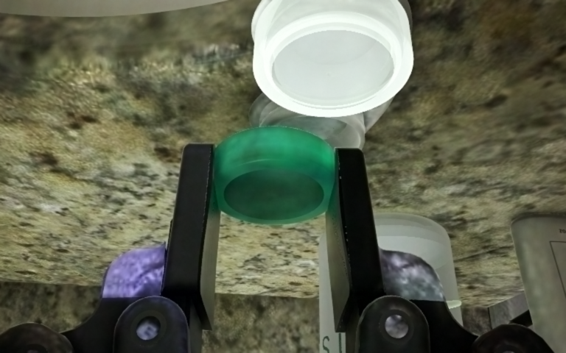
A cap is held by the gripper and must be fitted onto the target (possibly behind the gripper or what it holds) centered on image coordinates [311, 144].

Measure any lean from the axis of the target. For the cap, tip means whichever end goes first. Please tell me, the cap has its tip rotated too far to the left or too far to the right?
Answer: Too far to the left.

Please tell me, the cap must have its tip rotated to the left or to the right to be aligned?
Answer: To the right.

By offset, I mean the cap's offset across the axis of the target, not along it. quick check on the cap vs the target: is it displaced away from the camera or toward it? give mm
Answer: toward the camera, 0.8 mm

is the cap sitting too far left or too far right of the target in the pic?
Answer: too far left

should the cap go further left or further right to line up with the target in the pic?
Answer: further right

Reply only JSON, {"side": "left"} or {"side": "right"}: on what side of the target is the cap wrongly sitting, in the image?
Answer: {"side": "left"}

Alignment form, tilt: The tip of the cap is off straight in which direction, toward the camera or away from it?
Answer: The tip is off straight by 6° away from the camera.

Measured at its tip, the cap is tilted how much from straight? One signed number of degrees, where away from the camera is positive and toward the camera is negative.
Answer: +6°

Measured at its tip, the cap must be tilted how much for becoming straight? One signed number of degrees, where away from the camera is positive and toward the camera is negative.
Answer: -6°
